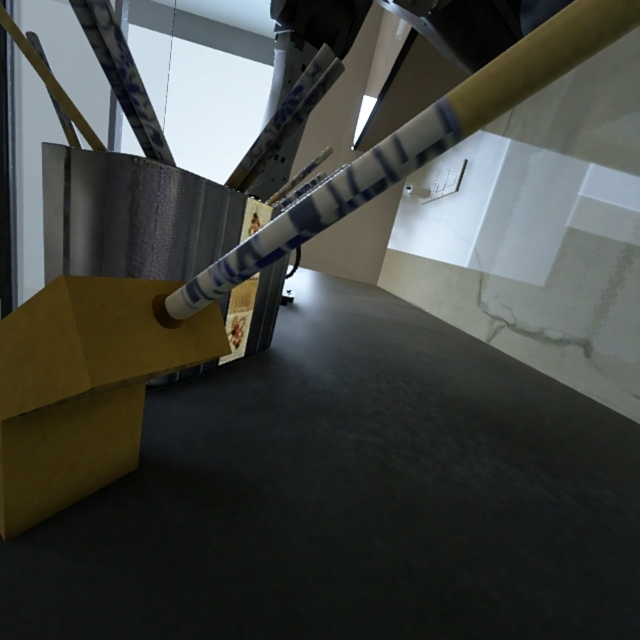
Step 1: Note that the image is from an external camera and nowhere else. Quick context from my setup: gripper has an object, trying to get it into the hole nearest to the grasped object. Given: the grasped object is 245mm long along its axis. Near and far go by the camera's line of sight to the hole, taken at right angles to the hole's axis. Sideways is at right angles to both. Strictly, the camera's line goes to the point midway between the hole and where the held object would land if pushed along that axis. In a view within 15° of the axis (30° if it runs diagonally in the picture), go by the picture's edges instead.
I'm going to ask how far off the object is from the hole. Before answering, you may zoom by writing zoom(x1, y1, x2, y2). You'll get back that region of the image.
zoom(110, 220, 250, 360)
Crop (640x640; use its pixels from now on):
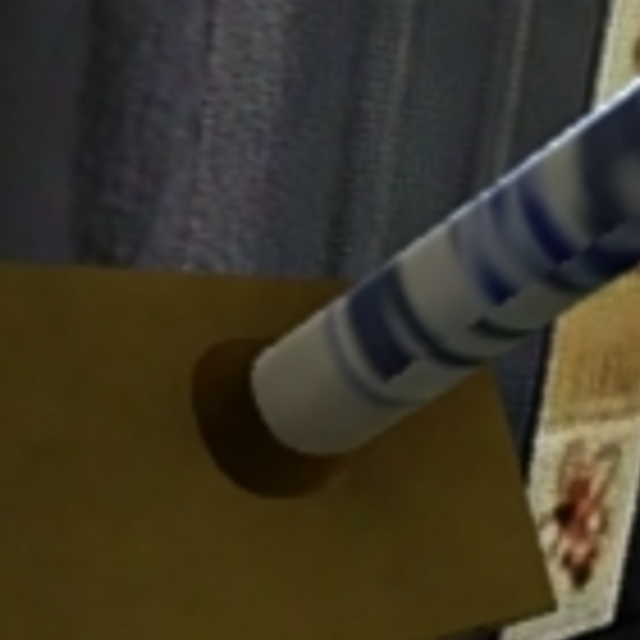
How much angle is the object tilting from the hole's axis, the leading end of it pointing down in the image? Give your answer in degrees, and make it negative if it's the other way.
6
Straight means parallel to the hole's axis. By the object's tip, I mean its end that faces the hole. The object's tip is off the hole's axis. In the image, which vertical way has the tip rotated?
Down
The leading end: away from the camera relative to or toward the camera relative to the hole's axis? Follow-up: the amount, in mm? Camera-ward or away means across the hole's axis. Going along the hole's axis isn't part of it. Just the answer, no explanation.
0.3 mm toward
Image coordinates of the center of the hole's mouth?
(276, 416)
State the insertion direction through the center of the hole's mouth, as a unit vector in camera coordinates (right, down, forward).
[-0.85, 0.28, 0.44]
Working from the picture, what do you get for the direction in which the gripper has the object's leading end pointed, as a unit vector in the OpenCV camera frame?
[-0.81, 0.39, 0.43]
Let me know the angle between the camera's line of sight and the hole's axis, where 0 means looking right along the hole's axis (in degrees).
39
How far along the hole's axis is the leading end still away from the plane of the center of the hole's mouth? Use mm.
2.6 mm
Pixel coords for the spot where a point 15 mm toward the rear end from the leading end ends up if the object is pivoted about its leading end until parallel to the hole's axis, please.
(489, 318)
